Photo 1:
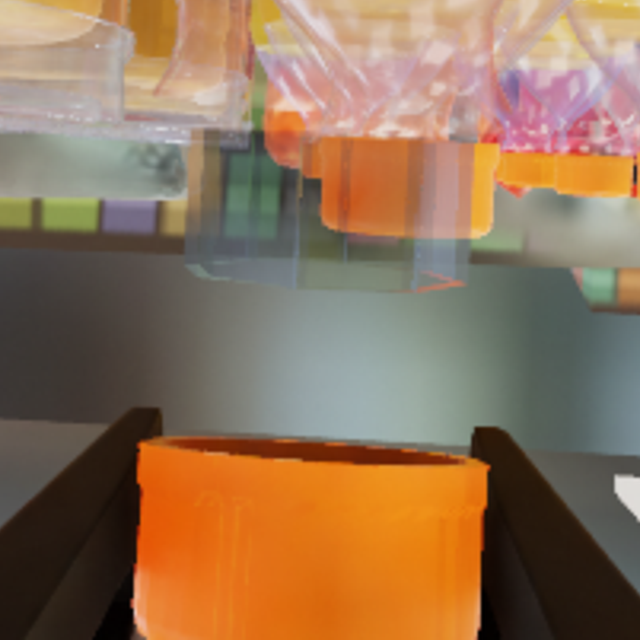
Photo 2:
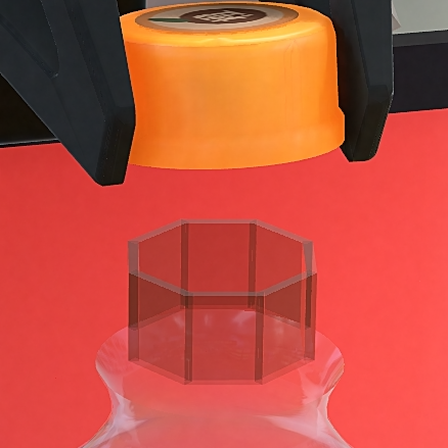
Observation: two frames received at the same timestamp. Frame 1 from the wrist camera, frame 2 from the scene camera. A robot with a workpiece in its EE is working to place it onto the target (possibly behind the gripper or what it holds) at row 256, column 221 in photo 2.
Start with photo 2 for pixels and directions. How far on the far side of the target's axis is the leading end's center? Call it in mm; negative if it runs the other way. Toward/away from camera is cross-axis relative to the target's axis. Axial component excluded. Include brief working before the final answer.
Photo 2: leading end at [222, 142], target at [221, 256]
Photo 1: leading end at [313, 450], target at [322, 273]
Let g be the gap along the axis, d the offset away from photo 2's camera, and s the offset to the right in photo 2
s ≈ -0.2 mm
In photo 2 it looks 14.8 mm out along the axis: 0.91 g + 0.41 d = 14.8
In photo 1 it looks 15.9 mm out along the axis: 0.99 g + 0.1 d - 0.03 s = 15.9
Solving: g = 16.0 mm, d = 0.6 mm
So: 0.6

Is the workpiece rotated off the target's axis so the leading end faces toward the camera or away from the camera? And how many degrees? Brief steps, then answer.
If it were straight, the workpiece would be seen about 67° from end-on
It's seen about 78° from end-on
Its back end leans 78 - 67 = 11° away from the camera, so its leading end points toward the camera
So: 11° toward
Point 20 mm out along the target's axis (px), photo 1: [311, 493]
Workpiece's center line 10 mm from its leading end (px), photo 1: [307, 567]
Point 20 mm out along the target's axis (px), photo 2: [224, 115]
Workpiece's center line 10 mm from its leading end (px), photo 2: [219, 66]
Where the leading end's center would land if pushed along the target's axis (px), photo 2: [220, 255]
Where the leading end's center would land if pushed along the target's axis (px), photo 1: [322, 274]
